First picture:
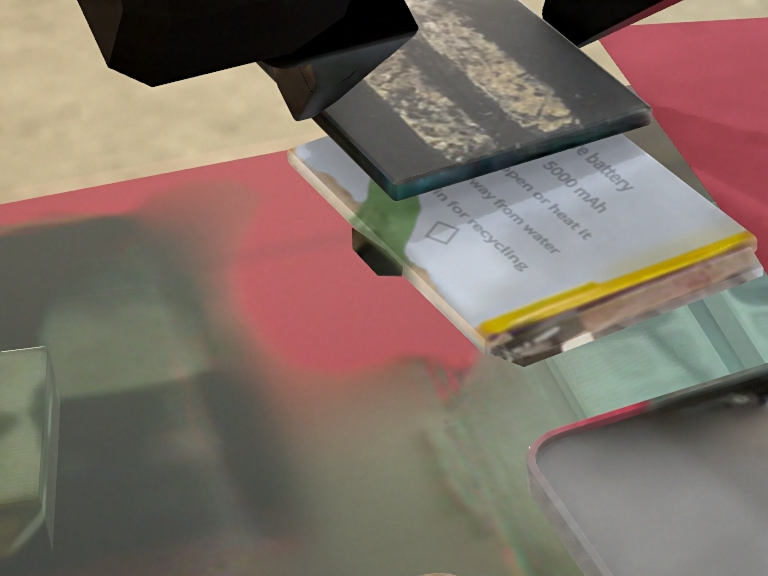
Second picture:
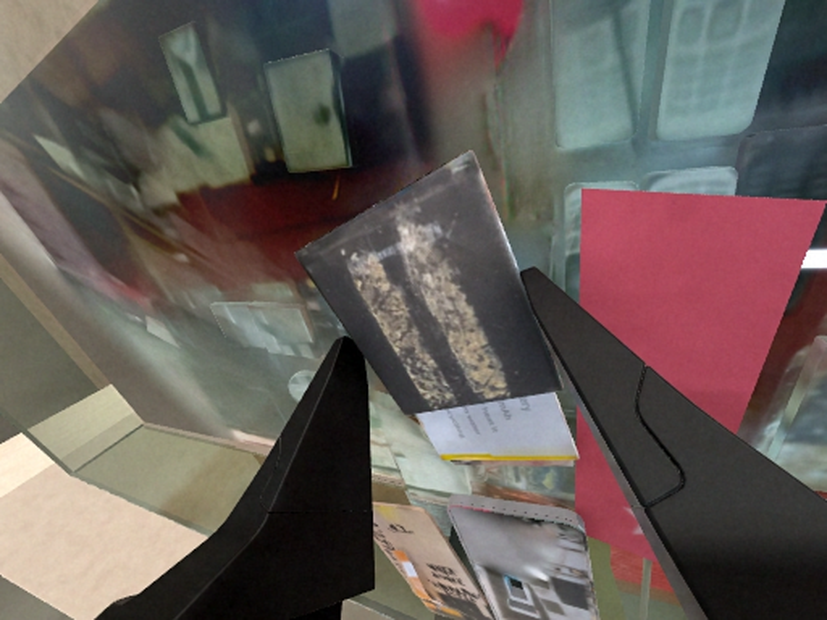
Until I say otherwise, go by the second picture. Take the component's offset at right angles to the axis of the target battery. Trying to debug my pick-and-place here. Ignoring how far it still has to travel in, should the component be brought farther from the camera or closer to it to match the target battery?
Farther

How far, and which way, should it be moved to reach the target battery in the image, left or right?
21 mm right

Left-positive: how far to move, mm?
-21 mm

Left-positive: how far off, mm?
21 mm

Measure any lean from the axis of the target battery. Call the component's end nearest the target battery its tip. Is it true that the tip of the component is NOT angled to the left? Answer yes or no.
no

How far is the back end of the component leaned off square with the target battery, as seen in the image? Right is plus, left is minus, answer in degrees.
4.5°

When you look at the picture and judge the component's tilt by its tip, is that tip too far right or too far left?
The tip is too far left.
